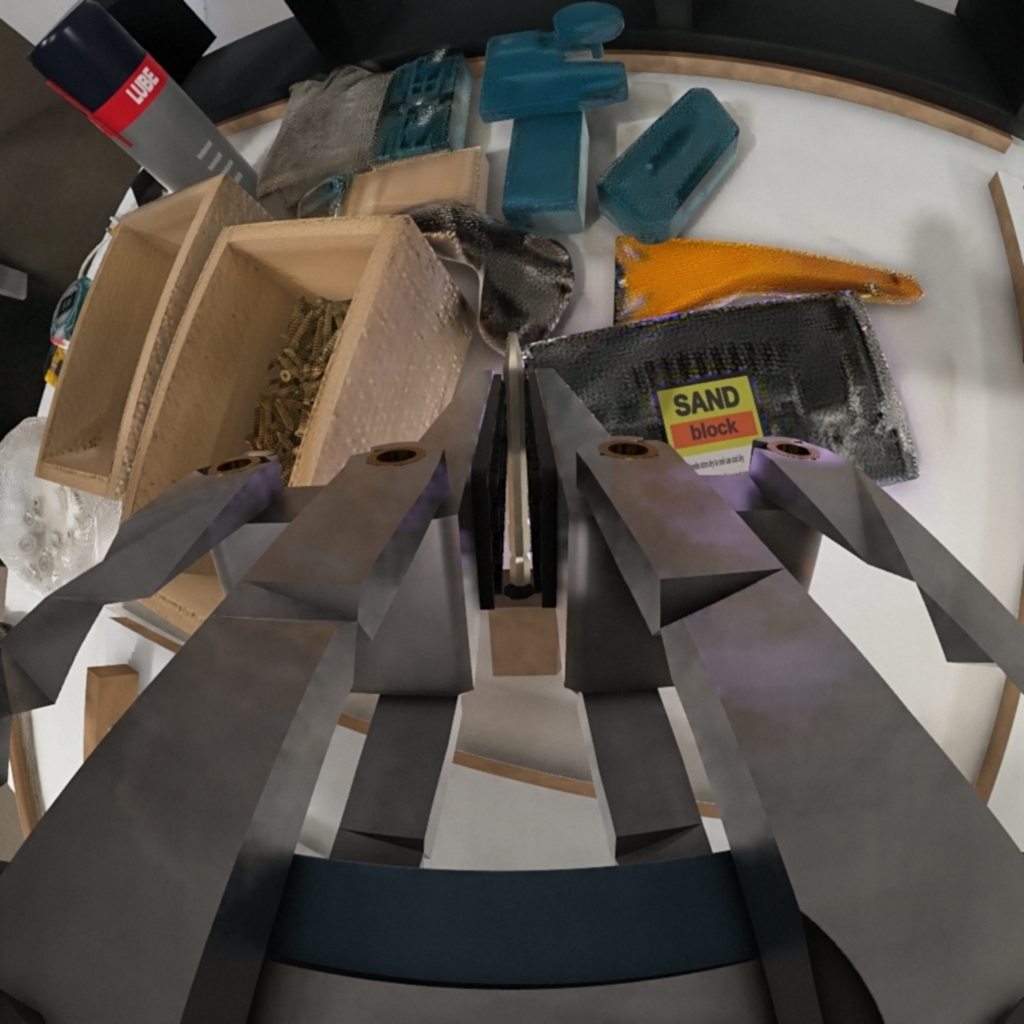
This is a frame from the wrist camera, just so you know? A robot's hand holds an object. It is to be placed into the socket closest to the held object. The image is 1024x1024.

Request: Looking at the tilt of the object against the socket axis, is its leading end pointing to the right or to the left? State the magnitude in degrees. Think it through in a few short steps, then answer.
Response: Leading end at (520, 579)
50 mm back along its center line: (515, 422)
If it were straight, that would be at (515, 417)
The difference has a component of 0.7 px to the left
At about 3.92 px/mm, that's 0.7 / 3.92 = 0.2 mm
Its back end leans asin(0.2 / 50) = 0° that way
=> 0°
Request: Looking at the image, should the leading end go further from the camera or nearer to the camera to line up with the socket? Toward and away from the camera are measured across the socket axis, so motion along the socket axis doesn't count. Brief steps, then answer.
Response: Leading end at (520, 579), socket at (519, 590)
Gap along the axis ≈ 2.1 mm
Pushed straight in, it lands at (520, 585)
Its miss has a component of 4.9 px further from the camera
Scale that way ≈ 1.89 px/mm
Offset = 4.9 / 1.89 = 2.6 mm
=> nearer
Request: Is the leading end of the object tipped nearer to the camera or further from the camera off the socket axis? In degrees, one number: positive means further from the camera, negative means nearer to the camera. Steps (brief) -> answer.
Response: If it were straight, the object would be seen about 56° from end-on
It's seen about 52° from end-on
Its back end leans 56 - 52 = 4° nearer to the camera, so its leading end points further from the camera
=> 4
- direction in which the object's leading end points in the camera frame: [0.03, 0.86, 0.52]
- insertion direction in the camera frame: [0.03, 0.90, 0.44]
